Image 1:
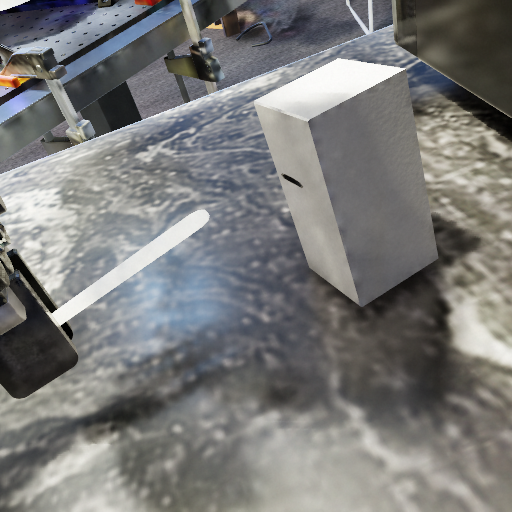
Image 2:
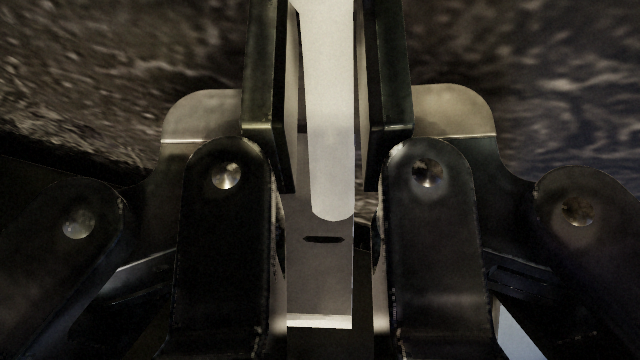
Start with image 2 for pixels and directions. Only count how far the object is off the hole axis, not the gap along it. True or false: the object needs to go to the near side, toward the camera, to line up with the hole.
False

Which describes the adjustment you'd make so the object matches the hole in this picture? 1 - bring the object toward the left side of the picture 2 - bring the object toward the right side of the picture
1

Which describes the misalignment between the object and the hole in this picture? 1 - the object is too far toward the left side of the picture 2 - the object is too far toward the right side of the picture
2

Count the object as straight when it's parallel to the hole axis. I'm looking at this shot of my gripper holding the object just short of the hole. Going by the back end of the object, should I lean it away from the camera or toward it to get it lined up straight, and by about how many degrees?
Toward the camera, 8°

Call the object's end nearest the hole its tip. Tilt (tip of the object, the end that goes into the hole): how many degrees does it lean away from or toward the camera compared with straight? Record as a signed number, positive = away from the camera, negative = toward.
-8°

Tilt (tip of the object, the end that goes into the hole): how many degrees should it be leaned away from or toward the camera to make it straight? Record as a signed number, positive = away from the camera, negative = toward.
8°
